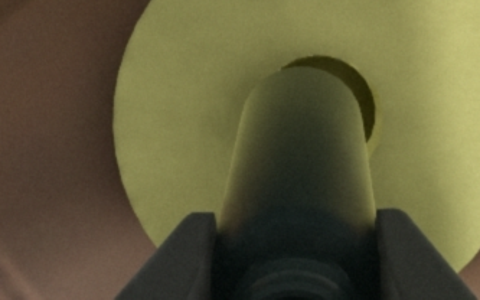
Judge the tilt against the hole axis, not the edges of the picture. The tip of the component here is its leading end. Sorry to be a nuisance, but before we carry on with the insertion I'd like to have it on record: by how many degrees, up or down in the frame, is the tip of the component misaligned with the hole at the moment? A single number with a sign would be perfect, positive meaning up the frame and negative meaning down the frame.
+15°
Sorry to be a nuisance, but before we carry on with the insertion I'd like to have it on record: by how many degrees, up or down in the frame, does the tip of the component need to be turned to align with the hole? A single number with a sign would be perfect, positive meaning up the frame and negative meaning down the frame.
-15°
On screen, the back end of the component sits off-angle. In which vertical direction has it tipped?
Down
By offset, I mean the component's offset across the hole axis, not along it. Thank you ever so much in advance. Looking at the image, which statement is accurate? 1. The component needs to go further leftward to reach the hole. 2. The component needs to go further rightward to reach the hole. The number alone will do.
2
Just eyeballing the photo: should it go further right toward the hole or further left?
It should go further right.
